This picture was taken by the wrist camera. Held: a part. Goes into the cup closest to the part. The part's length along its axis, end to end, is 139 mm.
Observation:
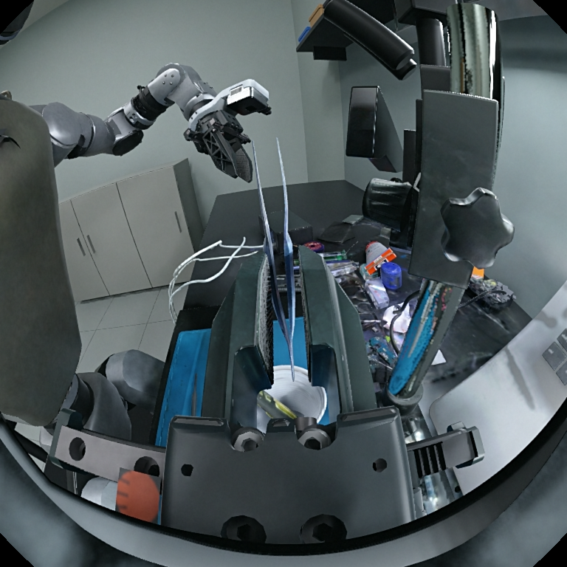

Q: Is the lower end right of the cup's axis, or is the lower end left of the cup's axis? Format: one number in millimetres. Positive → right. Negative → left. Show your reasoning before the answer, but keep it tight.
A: Lower end at (293, 376), cup at (282, 398)
Gap along the axis ≈ 42.2 mm
Pushed straight in, it lands at (297, 406)
Its miss has a component of 13.4 px right
Scale that way ≈ 1.27 px/mm
Offset = 13.4 / 1.27 = 10.6 mm
So: +10.6
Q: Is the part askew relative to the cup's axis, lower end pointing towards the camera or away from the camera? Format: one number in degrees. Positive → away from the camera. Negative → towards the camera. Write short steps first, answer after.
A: If it were straight, the part would be seen about 35° from end-on
It's seen about 31° from end-on
Its top leans 35 - 31 = 4° towards the camera, so its lower end points away from the camera
So: +4
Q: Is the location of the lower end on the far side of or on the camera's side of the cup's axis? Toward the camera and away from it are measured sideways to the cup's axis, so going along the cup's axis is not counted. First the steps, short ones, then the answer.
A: Lower end at (293, 376), cup at (282, 398)
Gap along the axis ≈ 42.2 mm
Pushed straight in, it lands at (297, 406)
Its miss has a component of 10.1 px towards the camera
Scale that way ≈ 1.07 px/mm
Offset = 10.1 / 1.07 = 9.4 mm
So: camera's side
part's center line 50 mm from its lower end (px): (287, 326)
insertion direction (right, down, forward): [0.09, 0.82, 0.56]
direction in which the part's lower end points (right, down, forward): [0.09, 0.78, 0.62]
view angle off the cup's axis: 31 degrees
